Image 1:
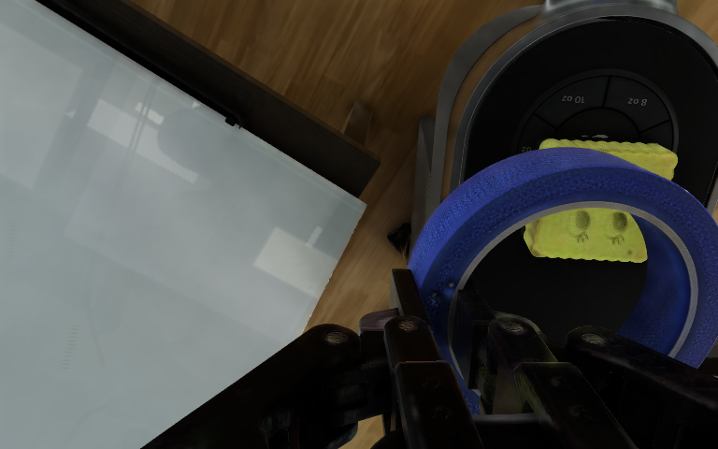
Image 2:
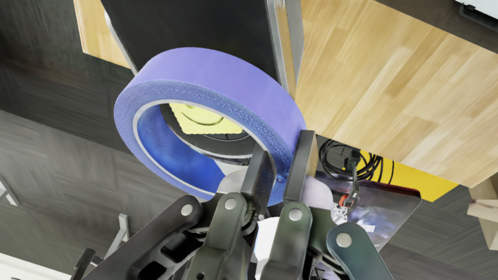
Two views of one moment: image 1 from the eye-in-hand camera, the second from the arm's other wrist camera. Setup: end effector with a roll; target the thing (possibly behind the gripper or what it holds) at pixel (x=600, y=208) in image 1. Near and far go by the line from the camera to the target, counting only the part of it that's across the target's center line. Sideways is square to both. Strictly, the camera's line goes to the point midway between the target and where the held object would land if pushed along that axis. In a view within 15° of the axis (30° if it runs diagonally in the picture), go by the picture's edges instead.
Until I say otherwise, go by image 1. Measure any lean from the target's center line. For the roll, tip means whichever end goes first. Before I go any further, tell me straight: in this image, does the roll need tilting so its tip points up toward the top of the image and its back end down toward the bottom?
Yes
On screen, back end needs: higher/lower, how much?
Lower, 3°
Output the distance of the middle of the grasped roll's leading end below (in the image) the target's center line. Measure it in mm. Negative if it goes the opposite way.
16.7
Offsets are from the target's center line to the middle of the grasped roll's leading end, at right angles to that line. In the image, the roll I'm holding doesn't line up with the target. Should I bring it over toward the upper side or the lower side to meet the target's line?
upper
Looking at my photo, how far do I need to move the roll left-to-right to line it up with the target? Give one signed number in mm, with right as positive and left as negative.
+30.5 mm
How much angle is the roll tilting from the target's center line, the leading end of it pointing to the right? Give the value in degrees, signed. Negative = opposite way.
-6
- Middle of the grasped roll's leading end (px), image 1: [543, 284]
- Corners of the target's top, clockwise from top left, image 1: [549, 146], [681, 152], [648, 264], [528, 257]
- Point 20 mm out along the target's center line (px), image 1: [620, 227]
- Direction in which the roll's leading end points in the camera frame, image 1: [-0.03, -0.36, 0.93]
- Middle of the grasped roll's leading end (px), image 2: [219, 125]
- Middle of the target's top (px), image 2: [202, 109]
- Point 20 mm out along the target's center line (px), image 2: [193, 128]
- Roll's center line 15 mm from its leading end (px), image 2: [209, 144]
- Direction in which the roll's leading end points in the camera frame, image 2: [0.30, -0.74, 0.60]
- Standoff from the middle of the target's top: 36.1 mm
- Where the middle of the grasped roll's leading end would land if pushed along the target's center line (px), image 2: [234, 88]
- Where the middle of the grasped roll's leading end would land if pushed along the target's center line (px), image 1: [521, 241]
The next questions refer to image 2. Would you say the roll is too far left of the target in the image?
No
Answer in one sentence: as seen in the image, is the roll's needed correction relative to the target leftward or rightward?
Its needed correction is leftward.
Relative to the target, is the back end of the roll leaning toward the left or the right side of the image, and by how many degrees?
Toward the left side, 3 degrees
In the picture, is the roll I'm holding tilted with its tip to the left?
No
